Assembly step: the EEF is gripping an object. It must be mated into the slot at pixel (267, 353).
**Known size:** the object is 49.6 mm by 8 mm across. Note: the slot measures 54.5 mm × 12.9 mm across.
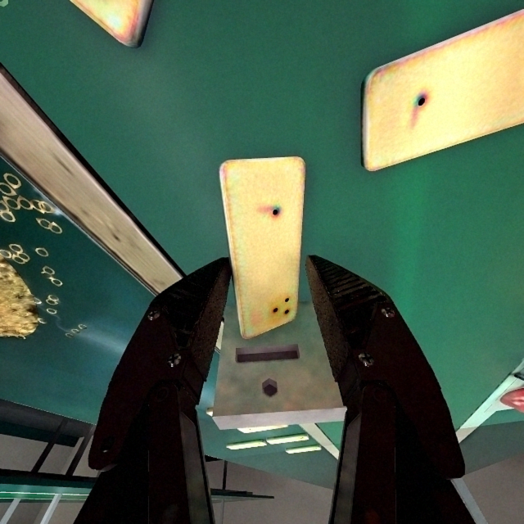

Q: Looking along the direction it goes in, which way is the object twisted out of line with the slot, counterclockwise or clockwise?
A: It's twisted 24° counterclockwise out of line.
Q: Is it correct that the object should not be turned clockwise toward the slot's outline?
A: No
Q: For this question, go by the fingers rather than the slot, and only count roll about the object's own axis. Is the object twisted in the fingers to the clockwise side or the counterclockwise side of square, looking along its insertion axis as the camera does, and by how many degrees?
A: the counterclockwise side, 28 degrees
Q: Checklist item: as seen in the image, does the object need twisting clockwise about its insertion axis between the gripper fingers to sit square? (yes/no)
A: Yes
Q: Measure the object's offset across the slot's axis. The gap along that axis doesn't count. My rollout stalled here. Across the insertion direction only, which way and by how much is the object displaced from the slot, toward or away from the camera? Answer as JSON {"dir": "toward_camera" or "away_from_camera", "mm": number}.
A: {"dir": "away_from_camera", "mm": 10}
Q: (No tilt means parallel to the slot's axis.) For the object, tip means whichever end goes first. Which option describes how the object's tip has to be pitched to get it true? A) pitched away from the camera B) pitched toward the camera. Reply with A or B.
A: A
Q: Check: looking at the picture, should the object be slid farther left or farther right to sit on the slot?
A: Farther left
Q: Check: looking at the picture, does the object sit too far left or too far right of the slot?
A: Too far right
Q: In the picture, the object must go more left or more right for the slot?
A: More left
